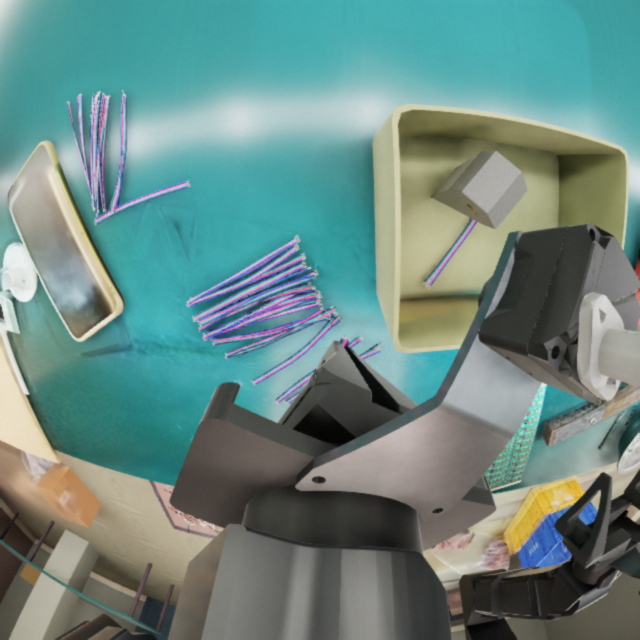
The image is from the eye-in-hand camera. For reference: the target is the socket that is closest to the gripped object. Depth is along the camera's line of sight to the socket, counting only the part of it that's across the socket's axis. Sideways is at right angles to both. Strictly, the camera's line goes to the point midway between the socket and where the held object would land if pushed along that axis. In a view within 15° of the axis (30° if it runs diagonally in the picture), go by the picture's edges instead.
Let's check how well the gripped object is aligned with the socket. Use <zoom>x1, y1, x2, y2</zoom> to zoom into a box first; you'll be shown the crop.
<zoom>300, 140, 540, 380</zoom>
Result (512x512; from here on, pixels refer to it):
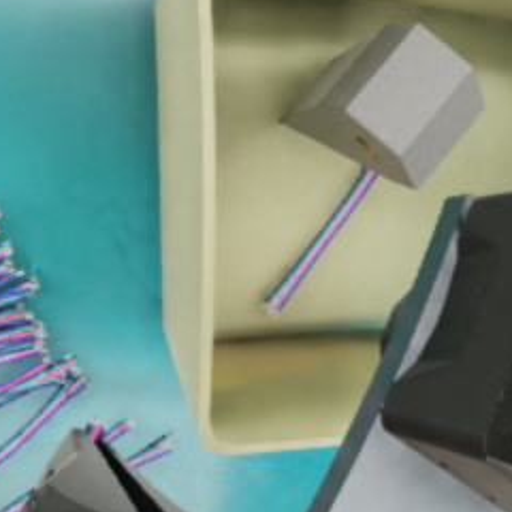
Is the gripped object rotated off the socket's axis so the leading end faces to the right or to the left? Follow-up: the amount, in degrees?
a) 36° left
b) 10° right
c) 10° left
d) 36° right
c
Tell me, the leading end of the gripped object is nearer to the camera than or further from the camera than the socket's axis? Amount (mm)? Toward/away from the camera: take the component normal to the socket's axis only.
Can't tell exactly from this view: probably between 4.0 mm nearer and 6.0 mm further. I'd look again from closer, or from another side.
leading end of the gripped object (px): [101, 419]
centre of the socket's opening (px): [367, 147]
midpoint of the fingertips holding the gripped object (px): [78, 452]
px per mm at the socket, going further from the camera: 0.9
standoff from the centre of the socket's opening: 94.6 mm
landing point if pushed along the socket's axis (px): [351, 136]
